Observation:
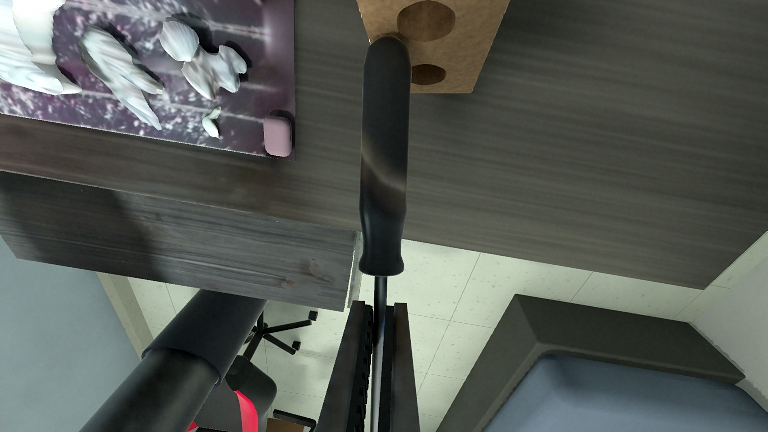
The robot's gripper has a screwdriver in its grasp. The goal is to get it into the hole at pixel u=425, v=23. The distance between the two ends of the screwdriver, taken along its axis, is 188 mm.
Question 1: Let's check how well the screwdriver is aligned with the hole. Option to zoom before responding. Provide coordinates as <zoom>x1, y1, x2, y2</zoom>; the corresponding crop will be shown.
<zoom>260, 0, 530, 270</zoom>
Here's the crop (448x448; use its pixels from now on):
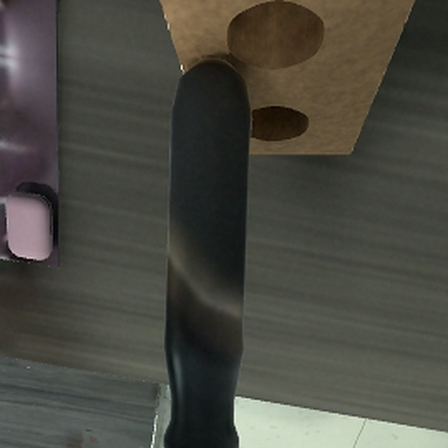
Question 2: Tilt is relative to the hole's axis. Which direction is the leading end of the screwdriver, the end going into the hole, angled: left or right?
left
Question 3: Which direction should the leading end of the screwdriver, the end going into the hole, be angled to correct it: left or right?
right
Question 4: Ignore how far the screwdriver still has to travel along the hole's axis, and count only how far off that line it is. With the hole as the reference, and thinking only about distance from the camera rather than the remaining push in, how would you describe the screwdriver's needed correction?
Closer to the camera
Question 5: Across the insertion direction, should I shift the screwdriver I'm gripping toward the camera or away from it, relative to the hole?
I should shift it toward the camera.
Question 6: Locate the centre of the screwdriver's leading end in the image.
x=213, y=67
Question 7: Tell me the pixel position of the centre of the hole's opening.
x=274, y=38
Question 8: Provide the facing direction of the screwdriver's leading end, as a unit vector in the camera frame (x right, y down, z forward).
[0.03, -1.00, -0.04]
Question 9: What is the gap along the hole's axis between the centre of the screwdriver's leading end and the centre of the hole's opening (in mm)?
0 mm
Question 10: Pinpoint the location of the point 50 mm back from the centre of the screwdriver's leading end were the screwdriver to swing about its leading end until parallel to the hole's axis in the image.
x=199, y=287
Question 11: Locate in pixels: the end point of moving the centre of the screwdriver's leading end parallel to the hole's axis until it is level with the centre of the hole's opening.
x=213, y=65
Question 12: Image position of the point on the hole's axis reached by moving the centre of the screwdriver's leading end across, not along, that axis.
x=274, y=40
